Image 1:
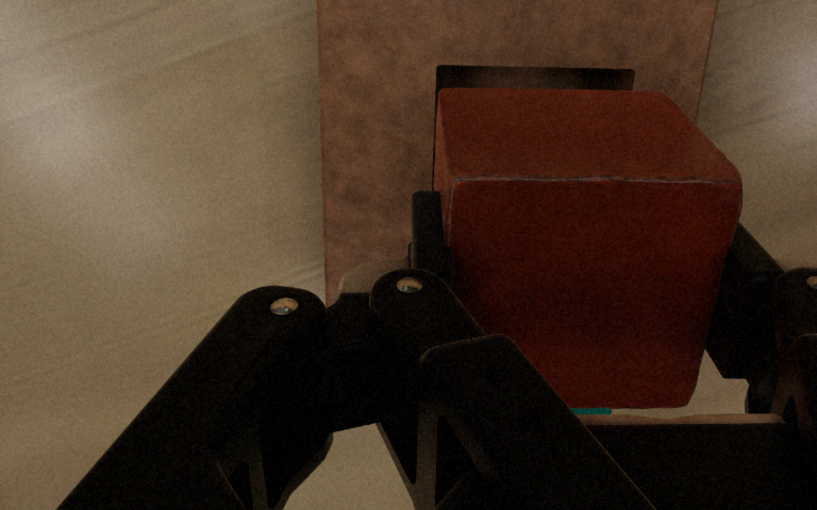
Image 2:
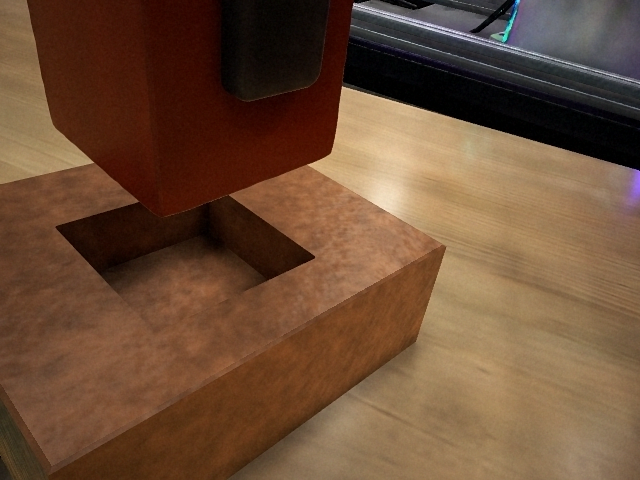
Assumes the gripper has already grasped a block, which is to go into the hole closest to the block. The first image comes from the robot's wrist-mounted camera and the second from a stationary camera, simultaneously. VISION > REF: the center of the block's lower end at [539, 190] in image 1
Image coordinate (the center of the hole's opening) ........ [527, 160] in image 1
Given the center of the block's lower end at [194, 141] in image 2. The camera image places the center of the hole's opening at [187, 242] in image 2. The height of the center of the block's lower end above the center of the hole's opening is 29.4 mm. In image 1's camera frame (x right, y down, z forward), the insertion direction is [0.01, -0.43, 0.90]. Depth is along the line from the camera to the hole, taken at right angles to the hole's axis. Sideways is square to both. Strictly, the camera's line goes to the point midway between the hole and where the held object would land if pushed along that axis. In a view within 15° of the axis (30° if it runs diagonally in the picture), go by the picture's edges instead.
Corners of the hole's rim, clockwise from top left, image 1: [435, 64], [635, 69], [609, 247], [429, 243]
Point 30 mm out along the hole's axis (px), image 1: [542, 201]
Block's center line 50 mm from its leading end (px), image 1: [582, 304]
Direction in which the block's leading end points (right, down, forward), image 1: [-0.01, -0.49, 0.87]
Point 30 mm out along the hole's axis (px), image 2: [187, 142]
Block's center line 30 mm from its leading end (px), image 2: [189, 18]
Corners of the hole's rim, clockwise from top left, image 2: [54, 226], [209, 181], [316, 257], [155, 333]
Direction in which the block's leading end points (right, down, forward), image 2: [-0.11, 0.79, 0.60]
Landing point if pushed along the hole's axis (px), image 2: [193, 237]
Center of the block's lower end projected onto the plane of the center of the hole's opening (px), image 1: [524, 151]

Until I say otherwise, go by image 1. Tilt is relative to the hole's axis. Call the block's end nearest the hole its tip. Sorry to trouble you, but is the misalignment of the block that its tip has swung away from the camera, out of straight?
No

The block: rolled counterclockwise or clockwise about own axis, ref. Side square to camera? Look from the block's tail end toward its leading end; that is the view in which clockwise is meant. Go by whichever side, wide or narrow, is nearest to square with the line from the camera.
Clockwise

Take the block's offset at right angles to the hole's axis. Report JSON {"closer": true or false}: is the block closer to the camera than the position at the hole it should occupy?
{"closer": true}
